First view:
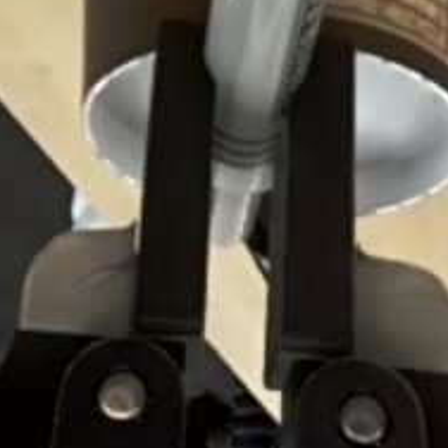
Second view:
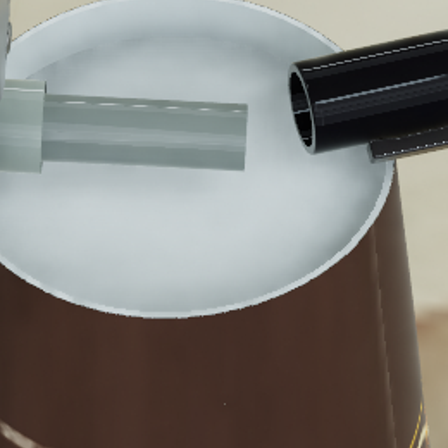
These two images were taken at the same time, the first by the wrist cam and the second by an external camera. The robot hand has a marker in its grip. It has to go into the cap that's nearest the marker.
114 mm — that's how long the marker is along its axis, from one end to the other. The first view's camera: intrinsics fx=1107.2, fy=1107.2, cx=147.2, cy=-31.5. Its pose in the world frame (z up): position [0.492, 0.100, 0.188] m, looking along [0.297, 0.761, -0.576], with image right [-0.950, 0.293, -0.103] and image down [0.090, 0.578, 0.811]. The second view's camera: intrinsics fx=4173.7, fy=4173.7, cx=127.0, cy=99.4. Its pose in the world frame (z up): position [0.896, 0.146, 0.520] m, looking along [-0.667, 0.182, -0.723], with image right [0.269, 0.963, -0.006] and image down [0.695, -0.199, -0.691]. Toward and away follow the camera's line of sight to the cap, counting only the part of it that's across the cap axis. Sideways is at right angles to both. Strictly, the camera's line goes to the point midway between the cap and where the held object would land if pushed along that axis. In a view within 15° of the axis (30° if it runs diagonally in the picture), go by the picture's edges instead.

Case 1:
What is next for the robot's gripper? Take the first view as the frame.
Swing the marker's tail end 14° left and 11° farther from the camera, pivoting on its leading end. Move the marker 7.4 mm right. Then guide it straight in.
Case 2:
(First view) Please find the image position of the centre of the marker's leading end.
(224, 220)
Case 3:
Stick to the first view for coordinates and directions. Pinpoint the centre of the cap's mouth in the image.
(276, 222)
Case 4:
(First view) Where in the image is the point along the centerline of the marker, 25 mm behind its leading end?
(236, 156)
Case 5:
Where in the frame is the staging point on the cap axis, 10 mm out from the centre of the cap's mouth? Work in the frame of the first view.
(264, 195)
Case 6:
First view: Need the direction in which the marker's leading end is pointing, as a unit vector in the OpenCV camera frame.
[-0.01, 0.55, 0.84]
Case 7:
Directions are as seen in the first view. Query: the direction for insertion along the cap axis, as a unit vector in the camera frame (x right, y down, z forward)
[0.29, 0.59, 0.75]
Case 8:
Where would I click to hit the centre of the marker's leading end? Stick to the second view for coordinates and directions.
(245, 138)
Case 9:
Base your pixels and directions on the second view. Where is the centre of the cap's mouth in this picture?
(301, 109)
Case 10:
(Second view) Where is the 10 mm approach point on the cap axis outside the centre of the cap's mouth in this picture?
(229, 124)
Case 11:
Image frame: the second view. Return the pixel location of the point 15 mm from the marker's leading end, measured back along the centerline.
(132, 132)
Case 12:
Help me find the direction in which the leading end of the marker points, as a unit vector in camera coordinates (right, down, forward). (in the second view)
[1.00, 0.05, -0.01]
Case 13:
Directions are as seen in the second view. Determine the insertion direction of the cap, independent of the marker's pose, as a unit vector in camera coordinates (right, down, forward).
[0.96, -0.21, 0.17]
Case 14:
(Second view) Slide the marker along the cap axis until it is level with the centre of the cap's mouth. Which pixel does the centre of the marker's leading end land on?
(315, 122)
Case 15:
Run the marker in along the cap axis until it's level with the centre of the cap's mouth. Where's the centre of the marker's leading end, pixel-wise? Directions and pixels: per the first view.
(238, 244)
